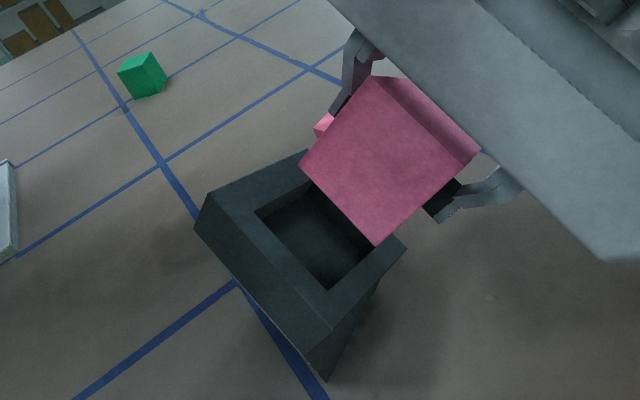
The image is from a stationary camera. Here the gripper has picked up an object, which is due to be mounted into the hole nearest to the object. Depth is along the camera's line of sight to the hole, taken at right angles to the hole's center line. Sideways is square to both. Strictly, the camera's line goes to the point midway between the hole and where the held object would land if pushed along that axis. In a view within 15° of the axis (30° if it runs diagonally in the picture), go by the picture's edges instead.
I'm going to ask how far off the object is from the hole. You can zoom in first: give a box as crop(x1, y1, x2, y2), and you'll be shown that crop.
crop(180, 110, 440, 370)
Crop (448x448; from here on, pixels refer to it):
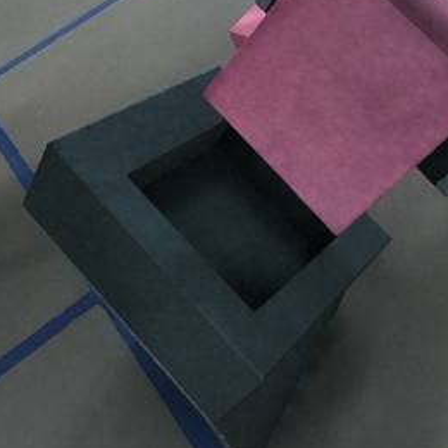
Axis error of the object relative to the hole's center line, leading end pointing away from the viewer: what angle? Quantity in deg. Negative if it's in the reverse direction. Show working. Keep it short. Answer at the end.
Leading end at [306, 143]
50 mm back along its center line: [412, 30]
If it were straight, that would be at [397, 33]
The difference has a component of 15.7 px away from the viewer
At about 1.55 px/mm, that's 15.7 / 1.55 = 10.1 mm
Its rear end leans asin(10.1 / 50) = 12° that way, so its leading end points toward the viewer
Answer: -12
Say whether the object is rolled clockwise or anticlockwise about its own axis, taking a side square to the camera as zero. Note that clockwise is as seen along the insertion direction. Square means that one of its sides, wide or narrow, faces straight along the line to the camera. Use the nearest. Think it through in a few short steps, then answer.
Across its leading end, its midline runs from [245, 80] to [369, 208]
Square to the camera, that would run from [241, 82] to [372, 204]
So it's rolled about 7° clockwise
Answer: clockwise
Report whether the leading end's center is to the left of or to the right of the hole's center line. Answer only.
right
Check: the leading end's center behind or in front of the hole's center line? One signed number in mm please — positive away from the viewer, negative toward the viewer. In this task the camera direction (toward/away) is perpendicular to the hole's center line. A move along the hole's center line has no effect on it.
4.5
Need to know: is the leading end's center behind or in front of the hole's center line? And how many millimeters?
behind, 4.5 mm
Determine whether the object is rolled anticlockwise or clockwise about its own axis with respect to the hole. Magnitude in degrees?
0 degrees
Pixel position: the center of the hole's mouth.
[244, 202]
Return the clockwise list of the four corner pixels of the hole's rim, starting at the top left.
[125, 174], [235, 113], [347, 226], [255, 315]
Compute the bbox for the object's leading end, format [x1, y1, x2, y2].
[200, 69, 394, 240]
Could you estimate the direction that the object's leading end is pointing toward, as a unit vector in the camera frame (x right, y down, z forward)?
[-0.57, 0.65, 0.50]
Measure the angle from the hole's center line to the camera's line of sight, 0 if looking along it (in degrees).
46 degrees
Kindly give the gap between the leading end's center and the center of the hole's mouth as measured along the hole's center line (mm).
34.5 mm
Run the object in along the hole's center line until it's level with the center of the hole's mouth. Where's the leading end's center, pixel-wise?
[257, 202]
